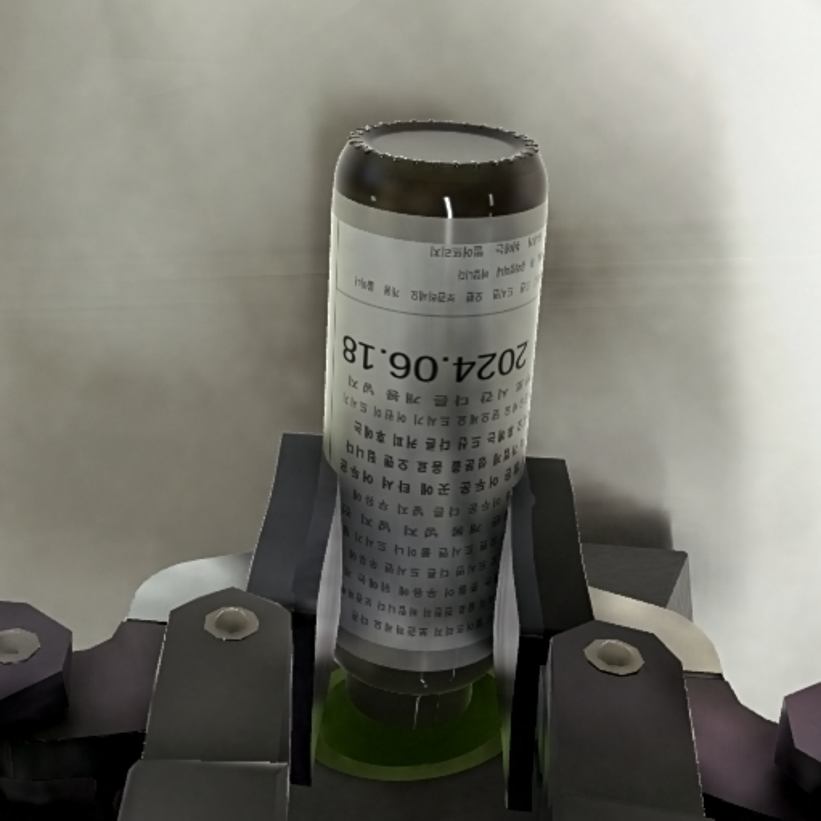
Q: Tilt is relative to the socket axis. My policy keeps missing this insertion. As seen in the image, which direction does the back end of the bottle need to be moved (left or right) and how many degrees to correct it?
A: Left, 9 degrees

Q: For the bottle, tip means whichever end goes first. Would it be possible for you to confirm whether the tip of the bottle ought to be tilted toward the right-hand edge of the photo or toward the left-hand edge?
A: It ought to be tilted toward the right-hand edge.

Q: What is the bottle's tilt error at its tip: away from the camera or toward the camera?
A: The tip is off by 7° away from the camera.

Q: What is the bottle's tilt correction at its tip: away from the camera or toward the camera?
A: The tip needs 7° toward the camera.

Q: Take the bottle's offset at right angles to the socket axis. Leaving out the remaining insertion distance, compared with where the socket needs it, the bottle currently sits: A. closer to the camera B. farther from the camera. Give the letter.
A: A

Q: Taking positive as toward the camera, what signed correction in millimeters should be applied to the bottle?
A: -1.5 mm

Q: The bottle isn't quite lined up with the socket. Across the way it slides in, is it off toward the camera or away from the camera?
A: toward
